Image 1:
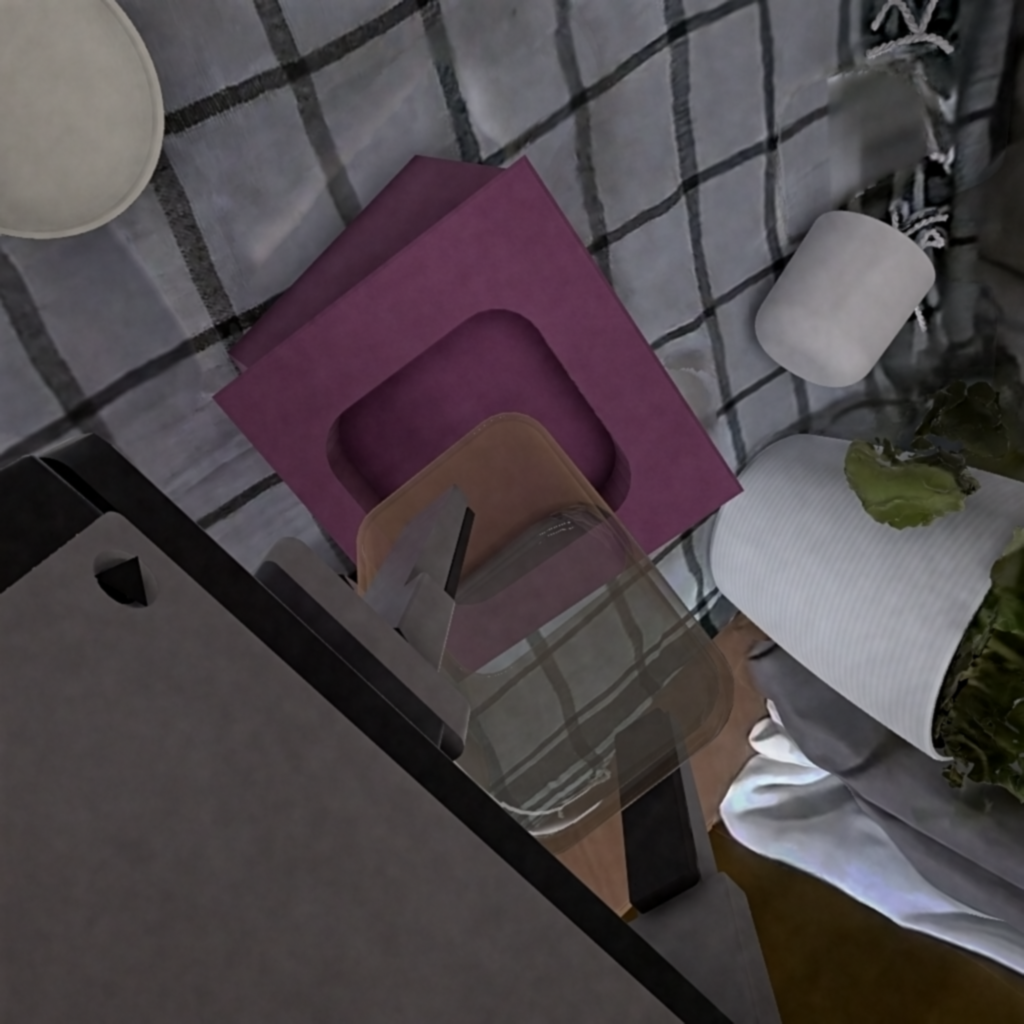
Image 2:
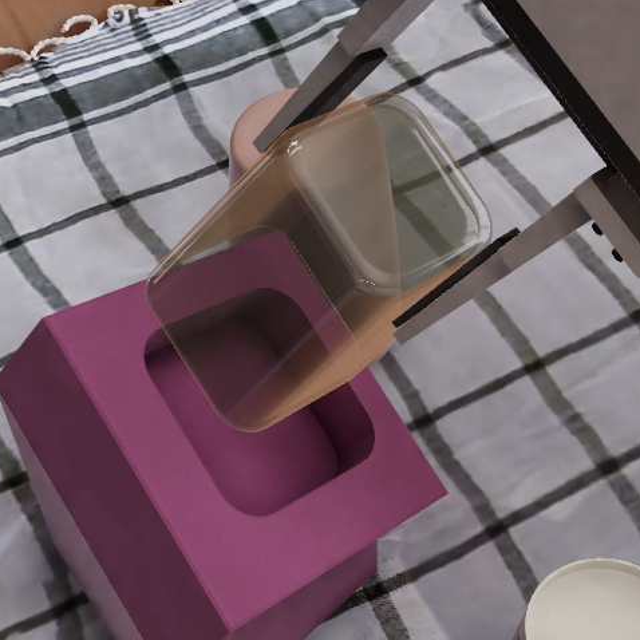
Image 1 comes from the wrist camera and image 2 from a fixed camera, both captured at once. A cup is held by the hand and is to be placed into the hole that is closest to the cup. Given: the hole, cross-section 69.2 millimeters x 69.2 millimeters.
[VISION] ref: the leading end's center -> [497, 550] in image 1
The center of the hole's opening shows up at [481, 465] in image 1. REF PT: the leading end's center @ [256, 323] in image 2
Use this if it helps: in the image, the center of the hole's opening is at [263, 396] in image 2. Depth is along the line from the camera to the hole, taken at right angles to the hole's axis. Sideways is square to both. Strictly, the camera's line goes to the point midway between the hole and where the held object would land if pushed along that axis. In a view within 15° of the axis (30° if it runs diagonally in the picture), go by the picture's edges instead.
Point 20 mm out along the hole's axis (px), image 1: [482, 485]
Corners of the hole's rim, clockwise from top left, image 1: [304, 440], [509, 287], [649, 489], [456, 622]
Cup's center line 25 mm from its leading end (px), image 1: [509, 578]
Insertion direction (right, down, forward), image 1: [-0.06, -0.31, 0.95]
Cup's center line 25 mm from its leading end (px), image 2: [288, 291]
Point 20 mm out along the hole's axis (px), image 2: [294, 369]
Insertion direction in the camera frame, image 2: [-0.51, 0.46, 0.73]
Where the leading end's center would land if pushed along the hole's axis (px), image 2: [251, 328]
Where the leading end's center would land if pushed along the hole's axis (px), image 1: [497, 546]
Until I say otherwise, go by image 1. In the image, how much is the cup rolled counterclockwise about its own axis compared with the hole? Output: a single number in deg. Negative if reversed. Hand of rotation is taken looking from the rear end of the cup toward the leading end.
+2
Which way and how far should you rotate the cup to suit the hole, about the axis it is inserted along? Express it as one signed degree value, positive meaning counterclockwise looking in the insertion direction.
-2°
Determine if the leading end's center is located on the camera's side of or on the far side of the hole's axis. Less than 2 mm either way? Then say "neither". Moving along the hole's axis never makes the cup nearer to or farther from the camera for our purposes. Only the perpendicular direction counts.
Far side
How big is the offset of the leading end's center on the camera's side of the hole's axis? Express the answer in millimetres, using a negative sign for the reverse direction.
-24.6
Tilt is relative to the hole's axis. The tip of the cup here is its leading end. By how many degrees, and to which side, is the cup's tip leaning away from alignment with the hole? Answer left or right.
5 degrees, left
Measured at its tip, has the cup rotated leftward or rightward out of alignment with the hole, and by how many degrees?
Leftward, 5°
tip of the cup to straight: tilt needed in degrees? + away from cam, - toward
-4°
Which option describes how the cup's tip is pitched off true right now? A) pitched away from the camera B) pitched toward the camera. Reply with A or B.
A
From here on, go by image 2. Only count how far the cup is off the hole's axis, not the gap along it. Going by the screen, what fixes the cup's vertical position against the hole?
Bring it lower
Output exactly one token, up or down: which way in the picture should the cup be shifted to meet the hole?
down
